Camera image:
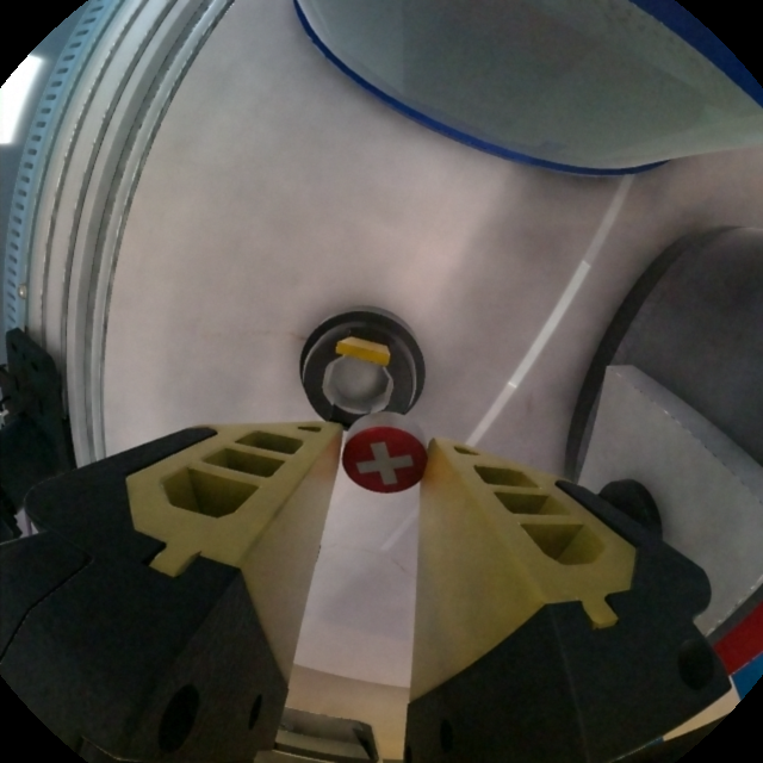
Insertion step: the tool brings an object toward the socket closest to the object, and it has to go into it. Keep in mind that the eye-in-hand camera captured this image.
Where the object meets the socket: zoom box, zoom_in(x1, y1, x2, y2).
zoom_in(230, 290, 490, 550)
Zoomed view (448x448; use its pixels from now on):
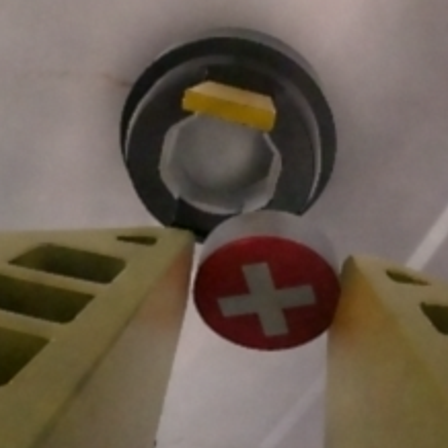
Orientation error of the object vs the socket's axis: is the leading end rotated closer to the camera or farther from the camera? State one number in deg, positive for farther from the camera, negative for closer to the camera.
-3.6
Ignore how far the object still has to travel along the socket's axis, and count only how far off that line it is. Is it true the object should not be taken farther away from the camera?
No
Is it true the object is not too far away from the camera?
Yes
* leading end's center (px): (269, 267)
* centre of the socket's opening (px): (217, 174)
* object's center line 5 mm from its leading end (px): (267, 288)
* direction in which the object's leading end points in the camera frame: [0.07, -0.45, 0.89]
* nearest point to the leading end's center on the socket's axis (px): (188, 272)
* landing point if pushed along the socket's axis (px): (277, 169)
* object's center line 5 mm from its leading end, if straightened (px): (267, 286)
